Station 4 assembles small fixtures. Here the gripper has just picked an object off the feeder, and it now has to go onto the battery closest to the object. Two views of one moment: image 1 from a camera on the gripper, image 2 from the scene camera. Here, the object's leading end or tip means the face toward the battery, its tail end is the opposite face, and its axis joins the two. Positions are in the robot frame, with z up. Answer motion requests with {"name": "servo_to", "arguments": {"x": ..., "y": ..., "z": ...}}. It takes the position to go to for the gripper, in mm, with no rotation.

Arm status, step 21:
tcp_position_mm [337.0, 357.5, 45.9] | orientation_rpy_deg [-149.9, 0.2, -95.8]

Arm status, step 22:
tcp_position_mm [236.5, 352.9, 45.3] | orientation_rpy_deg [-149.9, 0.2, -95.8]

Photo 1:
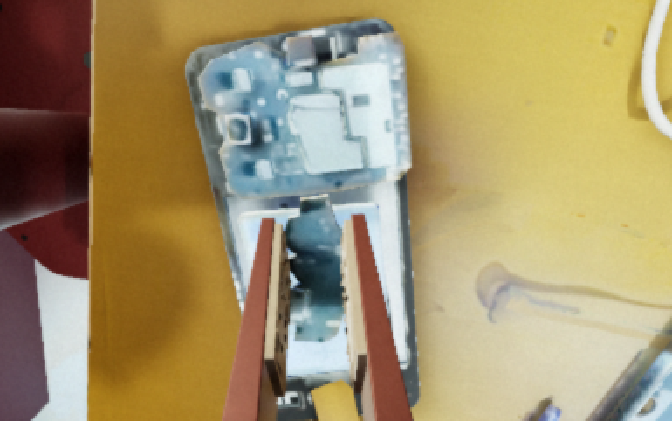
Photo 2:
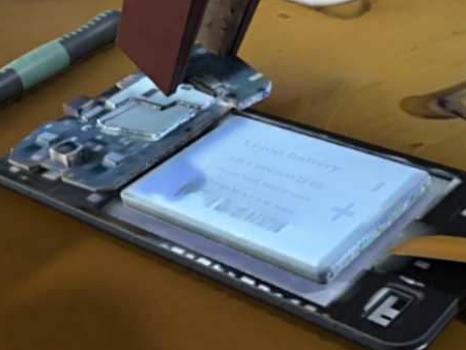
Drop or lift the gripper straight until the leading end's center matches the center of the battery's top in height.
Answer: {"name": "servo_to", "arguments": {"x": 236.5, "y": 352.9, "z": 15.9}}

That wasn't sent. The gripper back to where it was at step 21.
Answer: {"name": "servo_to", "arguments": {"x": 337.0, "y": 357.5, "z": 45.9}}
